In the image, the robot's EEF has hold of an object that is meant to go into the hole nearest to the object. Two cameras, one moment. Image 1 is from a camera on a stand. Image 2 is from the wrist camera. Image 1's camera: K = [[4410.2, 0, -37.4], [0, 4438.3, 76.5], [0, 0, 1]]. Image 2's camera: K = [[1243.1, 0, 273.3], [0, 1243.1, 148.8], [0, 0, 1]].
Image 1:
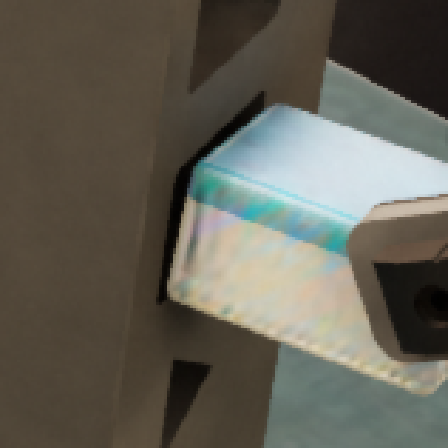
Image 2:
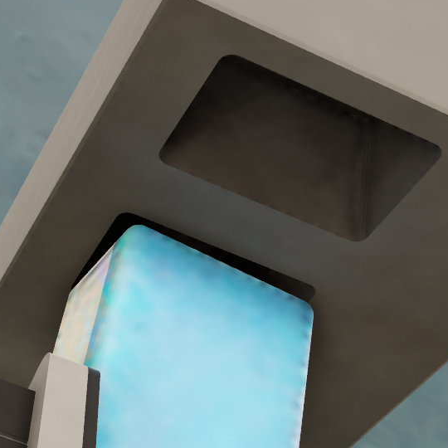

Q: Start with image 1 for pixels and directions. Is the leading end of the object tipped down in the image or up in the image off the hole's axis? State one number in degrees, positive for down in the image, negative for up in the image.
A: -1.3
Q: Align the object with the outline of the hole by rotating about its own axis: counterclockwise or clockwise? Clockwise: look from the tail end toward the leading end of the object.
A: counterclockwise
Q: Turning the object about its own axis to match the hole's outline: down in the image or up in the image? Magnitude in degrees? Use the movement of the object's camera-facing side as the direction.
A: down, 5.4°
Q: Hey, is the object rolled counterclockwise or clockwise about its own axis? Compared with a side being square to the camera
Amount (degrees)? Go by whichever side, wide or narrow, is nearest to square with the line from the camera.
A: counterclockwise, 25.8°
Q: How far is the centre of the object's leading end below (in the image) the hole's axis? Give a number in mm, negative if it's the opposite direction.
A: -0.3
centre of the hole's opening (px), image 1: [211, 196]
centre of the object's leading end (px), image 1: [217, 196]
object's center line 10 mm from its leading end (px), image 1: [279, 219]
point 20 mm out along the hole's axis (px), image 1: [335, 239]
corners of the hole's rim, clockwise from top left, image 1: [175, 172], [266, 86], [245, 220], [155, 310]
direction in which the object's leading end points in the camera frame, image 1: [-0.88, -0.32, 0.35]
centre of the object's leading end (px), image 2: [192, 294]
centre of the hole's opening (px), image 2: [191, 290]
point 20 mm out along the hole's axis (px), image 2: [170, 402]
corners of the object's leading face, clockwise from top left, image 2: [134, 215], [318, 302], [242, 364], [69, 287]
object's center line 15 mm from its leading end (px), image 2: [175, 379]
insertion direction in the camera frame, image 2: [0.10, -0.71, 0.70]
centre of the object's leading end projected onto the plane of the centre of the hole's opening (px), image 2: [193, 290]
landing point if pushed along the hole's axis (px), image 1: [212, 194]
